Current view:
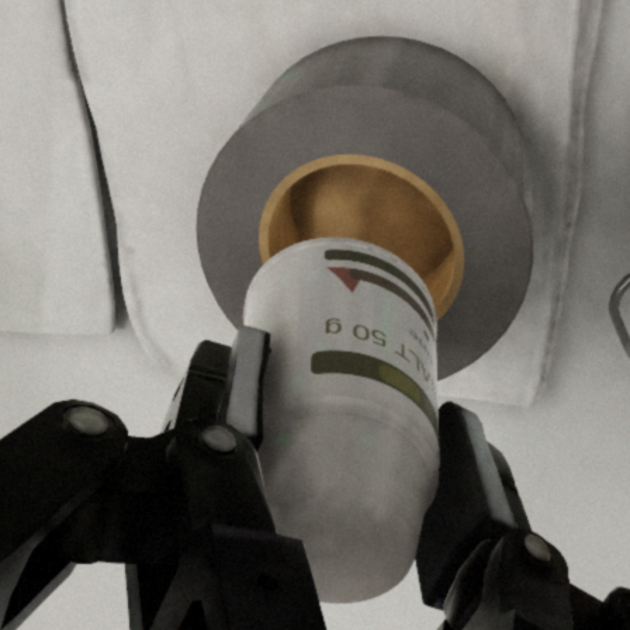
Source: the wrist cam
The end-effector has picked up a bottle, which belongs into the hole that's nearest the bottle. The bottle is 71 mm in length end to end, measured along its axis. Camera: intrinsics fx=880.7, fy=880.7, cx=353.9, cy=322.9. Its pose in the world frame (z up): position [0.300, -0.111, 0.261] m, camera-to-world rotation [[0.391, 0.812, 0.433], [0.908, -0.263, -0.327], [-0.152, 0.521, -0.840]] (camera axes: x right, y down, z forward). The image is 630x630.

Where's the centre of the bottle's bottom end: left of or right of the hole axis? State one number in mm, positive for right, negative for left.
0.4
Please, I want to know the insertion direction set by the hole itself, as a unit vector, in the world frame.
[0.00, 0.00, -1.00]
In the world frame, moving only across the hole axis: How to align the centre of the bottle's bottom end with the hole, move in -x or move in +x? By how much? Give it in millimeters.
1.0 mm -x
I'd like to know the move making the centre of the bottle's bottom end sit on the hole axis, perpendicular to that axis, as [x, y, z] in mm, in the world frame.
[-1.0, 0.3, 0.0]
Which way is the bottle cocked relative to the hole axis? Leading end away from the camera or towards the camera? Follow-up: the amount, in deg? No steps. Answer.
1 degree towards
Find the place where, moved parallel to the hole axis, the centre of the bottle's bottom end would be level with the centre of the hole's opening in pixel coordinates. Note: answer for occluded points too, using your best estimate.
[360, 258]
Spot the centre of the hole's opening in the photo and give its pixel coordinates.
[360, 254]
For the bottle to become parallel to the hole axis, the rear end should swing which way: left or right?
Left
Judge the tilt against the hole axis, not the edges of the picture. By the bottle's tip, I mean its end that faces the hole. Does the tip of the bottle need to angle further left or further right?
Further right
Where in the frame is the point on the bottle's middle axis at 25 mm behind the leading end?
[337, 390]
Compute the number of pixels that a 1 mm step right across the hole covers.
3.8
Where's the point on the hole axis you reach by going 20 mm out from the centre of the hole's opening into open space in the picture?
[348, 292]
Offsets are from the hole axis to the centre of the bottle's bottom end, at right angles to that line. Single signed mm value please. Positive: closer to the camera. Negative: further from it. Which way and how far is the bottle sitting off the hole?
-0.9
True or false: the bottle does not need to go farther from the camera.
True
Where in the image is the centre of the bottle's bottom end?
[340, 321]
